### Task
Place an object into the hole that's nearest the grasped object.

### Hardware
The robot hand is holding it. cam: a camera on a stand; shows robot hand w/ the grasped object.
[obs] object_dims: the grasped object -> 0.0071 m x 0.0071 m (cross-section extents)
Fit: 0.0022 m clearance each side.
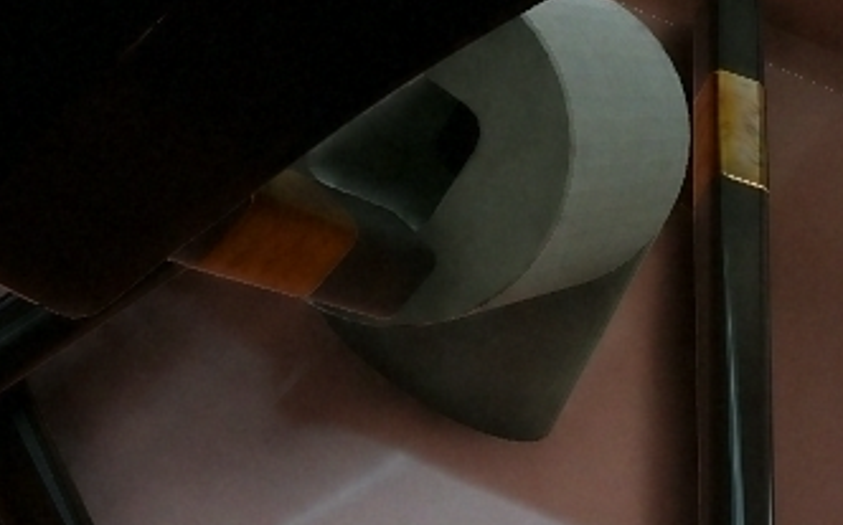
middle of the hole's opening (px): (392, 142)
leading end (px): (386, 264)
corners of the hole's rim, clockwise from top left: (372, 38), (492, 122), (411, 246), (293, 162)
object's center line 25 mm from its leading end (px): (262, 223)
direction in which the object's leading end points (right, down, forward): [0.22, 0.11, 0.97]
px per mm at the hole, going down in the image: 13.0
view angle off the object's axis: 21 degrees
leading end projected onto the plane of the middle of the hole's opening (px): (388, 264)
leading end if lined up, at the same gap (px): (389, 142)

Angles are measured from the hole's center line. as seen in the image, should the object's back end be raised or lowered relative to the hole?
it should be lowered.

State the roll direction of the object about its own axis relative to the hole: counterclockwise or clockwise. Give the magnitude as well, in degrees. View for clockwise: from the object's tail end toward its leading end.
clockwise, 6 degrees

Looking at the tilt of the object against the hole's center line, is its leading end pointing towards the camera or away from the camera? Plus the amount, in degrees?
towards, 2 degrees

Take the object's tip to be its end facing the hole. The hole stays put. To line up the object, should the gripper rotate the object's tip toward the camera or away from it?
Rotate the tip 2° away from the camera.

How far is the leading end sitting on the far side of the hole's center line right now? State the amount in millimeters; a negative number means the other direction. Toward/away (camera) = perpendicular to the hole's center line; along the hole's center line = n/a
1.5

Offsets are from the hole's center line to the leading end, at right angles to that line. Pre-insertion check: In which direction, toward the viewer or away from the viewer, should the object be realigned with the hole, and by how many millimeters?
Toward the viewer, 1.5 mm
